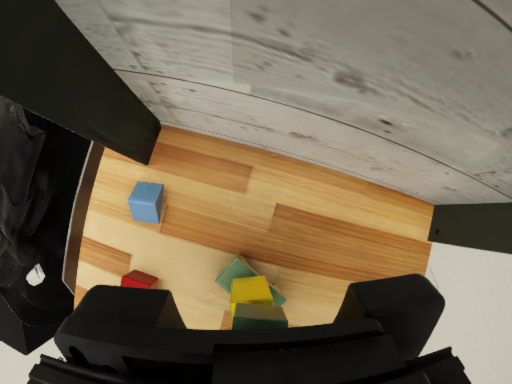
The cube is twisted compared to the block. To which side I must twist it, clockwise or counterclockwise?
Counterclockwise

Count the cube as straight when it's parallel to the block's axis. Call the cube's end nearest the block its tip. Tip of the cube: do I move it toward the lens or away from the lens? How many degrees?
Toward the lens, 5°

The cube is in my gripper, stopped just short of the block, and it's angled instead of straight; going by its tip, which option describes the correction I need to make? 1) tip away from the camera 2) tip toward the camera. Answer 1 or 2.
2

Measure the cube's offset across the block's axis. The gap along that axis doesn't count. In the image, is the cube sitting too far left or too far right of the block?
Right

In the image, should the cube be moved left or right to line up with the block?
Left
